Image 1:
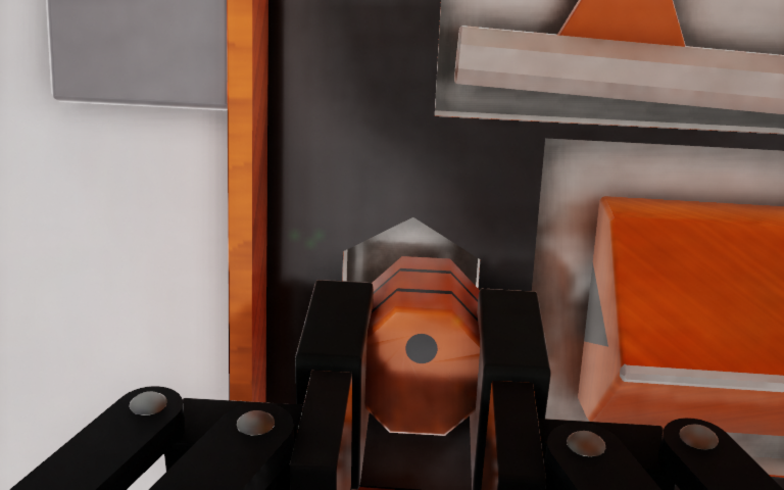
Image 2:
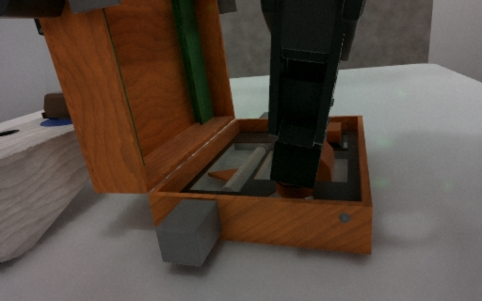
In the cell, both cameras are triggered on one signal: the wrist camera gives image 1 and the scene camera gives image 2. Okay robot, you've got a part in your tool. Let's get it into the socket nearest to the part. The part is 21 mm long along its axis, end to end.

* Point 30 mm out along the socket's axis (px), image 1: [397, 388]
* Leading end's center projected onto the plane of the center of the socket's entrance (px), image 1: [423, 308]
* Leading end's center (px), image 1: [423, 310]
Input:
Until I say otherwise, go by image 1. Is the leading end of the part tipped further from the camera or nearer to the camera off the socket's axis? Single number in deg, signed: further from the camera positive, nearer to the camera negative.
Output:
0
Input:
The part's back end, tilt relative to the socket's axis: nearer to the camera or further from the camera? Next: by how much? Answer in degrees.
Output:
0 degrees
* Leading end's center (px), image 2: [295, 192]
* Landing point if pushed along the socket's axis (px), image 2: [295, 194]
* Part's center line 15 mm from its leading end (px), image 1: [421, 353]
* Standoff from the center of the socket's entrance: 1 mm
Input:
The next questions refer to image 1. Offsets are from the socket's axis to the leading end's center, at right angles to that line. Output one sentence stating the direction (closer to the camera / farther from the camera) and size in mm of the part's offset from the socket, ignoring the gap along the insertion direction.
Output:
The part is 2 mm farther from the camera.
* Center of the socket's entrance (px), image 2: [290, 196]
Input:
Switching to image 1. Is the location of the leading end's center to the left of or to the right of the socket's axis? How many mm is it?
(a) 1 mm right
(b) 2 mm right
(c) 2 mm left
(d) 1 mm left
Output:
b
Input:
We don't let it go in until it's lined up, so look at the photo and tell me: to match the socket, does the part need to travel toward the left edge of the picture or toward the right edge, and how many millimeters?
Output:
Toward the left edge, 2 mm
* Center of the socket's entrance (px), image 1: [409, 293]
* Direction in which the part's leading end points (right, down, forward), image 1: [0.05, -0.26, 0.96]
